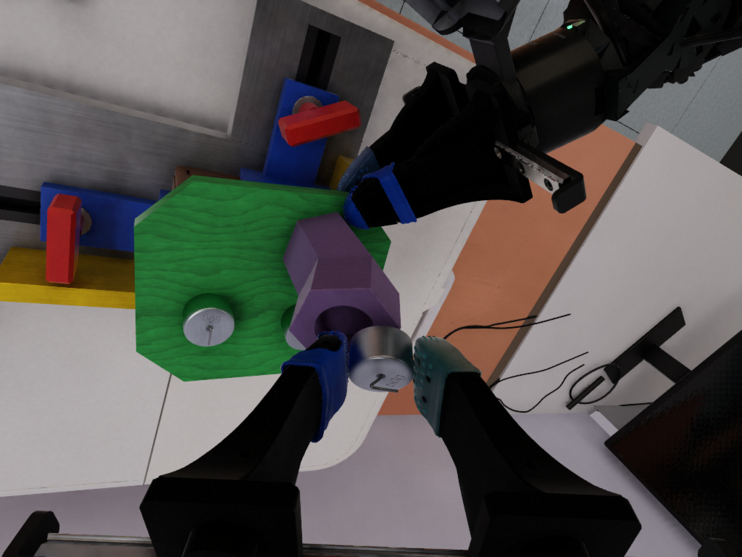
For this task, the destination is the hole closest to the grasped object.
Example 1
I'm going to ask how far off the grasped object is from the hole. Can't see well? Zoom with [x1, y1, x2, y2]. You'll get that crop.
[280, 160, 540, 420]
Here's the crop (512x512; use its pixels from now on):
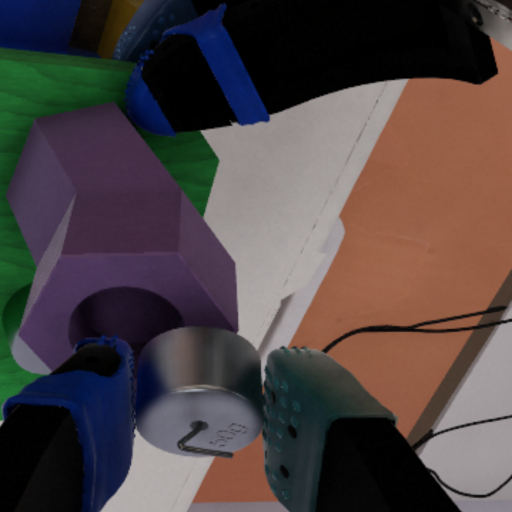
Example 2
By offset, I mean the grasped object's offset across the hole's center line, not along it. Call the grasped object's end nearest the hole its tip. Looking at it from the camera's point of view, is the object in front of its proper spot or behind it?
front
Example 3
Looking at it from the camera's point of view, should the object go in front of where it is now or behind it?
behind
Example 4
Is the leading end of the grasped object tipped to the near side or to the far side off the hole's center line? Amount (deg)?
Near side, 13°
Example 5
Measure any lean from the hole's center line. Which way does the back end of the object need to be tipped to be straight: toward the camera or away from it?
The back end needs to be tipped toward the camera.
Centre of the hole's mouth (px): (127, 334)
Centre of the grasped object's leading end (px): (199, 361)
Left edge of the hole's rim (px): (67, 330)
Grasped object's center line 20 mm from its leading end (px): (199, 450)
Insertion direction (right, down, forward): [0.03, -0.54, 0.84]
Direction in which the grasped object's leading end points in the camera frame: [0.02, -0.72, 0.69]
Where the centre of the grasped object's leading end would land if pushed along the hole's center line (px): (199, 328)
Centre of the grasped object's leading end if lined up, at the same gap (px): (123, 367)
